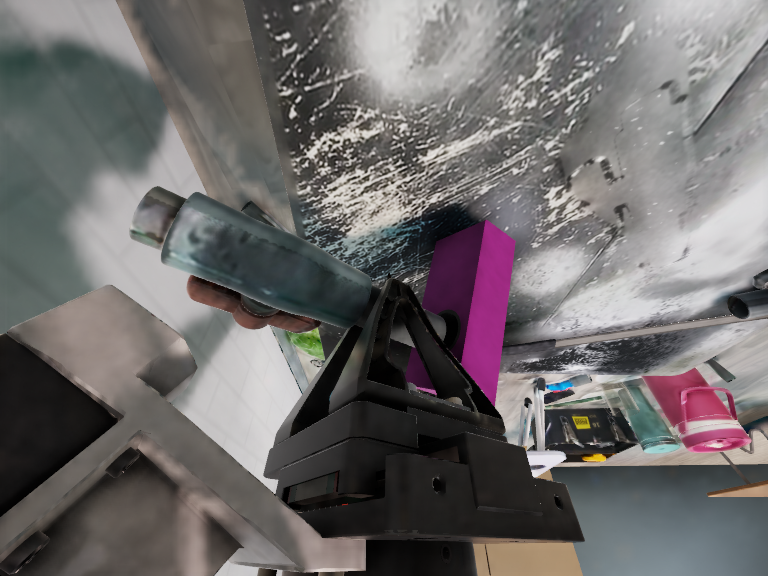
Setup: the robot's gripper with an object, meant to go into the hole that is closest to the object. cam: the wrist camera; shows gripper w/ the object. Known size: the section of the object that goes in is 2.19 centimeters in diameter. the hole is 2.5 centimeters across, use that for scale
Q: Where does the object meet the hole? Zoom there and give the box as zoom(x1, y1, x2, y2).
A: zoom(320, 260, 500, 440)
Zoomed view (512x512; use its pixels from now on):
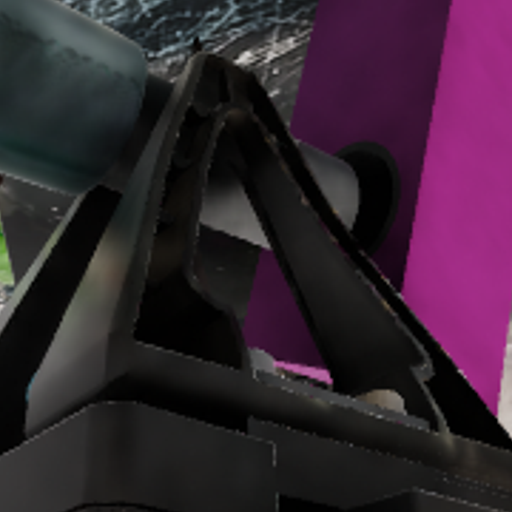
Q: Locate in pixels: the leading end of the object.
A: [322, 210]
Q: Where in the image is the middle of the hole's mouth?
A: [347, 205]
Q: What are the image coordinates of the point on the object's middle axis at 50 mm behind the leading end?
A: [110, 121]
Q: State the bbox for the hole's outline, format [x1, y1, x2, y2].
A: [307, 149, 392, 263]
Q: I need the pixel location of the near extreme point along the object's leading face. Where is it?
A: [354, 225]
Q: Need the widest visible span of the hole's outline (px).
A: 119 px
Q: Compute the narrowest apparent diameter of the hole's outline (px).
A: 78 px
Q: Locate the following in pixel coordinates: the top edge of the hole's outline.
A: [371, 150]
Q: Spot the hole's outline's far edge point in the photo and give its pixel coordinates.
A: [314, 190]
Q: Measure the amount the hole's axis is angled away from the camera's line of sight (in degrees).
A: 50.8 degrees
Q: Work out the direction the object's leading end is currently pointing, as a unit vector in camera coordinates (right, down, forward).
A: [0.82, 0.38, 0.43]
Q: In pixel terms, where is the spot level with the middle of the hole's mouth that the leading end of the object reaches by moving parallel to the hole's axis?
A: [349, 222]
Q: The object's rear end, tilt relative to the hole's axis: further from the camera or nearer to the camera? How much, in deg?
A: further, 0.2 degrees
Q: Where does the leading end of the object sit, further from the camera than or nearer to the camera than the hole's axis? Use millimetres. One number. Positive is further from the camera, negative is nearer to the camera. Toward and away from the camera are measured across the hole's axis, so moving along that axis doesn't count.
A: -2.8
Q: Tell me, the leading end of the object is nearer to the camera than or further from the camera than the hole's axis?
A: nearer
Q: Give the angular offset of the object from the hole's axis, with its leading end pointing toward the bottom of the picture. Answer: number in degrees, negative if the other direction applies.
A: -0.7
